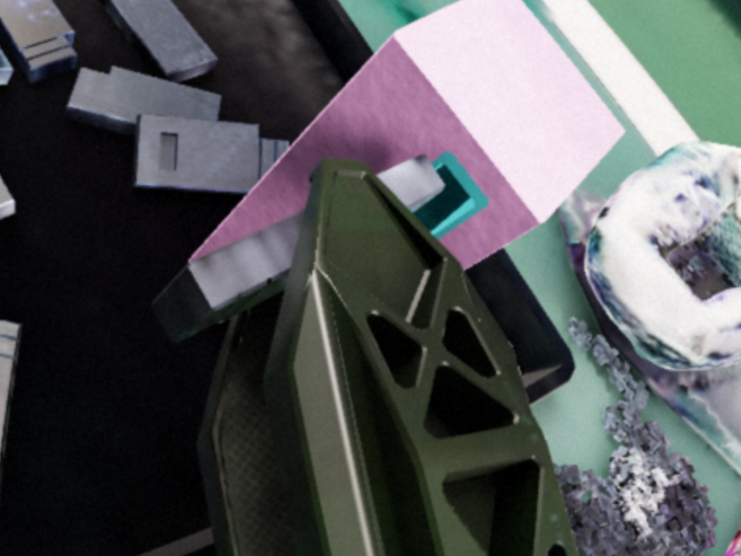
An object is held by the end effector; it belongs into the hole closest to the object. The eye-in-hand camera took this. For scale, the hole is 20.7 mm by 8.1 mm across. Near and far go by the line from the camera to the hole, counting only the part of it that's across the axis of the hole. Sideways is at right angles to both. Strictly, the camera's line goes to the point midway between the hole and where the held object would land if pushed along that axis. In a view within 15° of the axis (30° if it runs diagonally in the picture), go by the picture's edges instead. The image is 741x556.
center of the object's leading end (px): (399, 197)
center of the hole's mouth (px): (421, 212)
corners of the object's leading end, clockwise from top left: (358, 206), (423, 152), (446, 187), (378, 238)
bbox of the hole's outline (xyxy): [372, 161, 476, 256]
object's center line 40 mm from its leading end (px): (185, 306)
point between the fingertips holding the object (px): (288, 208)
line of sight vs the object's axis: 46.8°
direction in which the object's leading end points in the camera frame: [0.68, -0.27, 0.69]
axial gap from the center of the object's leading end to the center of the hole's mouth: 2.9 mm
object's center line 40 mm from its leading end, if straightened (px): (205, 340)
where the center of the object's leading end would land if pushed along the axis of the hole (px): (410, 189)
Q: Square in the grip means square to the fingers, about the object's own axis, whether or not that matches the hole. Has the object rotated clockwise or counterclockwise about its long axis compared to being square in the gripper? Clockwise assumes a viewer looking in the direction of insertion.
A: clockwise
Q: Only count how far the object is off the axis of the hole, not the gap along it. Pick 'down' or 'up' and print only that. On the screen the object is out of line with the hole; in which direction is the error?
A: up
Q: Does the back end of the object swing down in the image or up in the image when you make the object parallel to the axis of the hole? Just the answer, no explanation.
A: down
